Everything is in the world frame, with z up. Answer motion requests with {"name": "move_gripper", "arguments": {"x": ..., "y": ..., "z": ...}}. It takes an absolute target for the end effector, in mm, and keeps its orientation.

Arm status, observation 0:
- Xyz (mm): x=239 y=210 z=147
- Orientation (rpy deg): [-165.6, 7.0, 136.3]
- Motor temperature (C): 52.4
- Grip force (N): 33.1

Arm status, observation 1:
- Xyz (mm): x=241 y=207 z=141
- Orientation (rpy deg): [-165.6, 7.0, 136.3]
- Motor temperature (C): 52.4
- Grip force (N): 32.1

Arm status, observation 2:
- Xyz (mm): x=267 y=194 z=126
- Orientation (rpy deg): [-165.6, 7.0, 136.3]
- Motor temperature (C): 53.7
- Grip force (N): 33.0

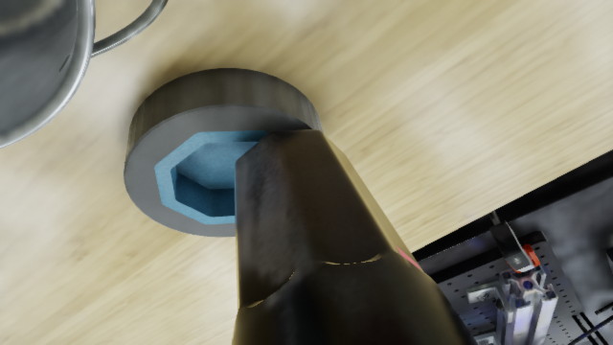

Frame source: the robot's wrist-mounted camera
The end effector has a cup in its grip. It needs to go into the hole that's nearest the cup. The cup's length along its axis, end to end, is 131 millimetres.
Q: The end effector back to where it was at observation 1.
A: {"name": "move_gripper", "arguments": {"x": 241, "y": 207, "z": 141}}
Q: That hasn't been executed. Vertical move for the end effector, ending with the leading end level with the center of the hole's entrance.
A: {"name": "move_gripper", "arguments": {"x": 267, "y": 194, "z": 119}}
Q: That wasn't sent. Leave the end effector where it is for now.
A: {"name": "move_gripper", "arguments": {"x": 267, "y": 194, "z": 126}}
